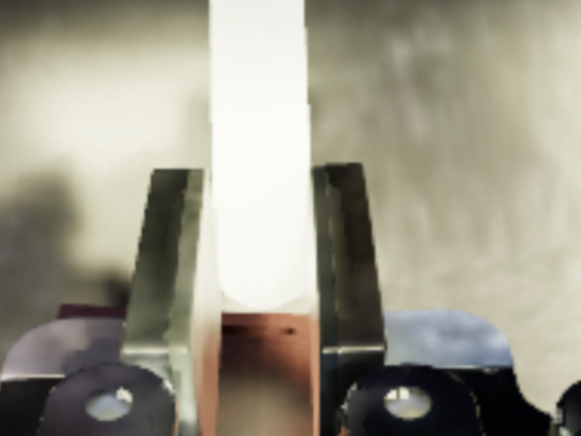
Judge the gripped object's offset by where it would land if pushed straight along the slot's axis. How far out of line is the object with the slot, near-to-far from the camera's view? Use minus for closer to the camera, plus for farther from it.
-3.9 mm
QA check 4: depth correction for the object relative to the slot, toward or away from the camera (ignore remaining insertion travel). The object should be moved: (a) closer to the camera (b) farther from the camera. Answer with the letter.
b
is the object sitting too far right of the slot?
yes
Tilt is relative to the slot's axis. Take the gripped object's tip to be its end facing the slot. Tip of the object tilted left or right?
Right
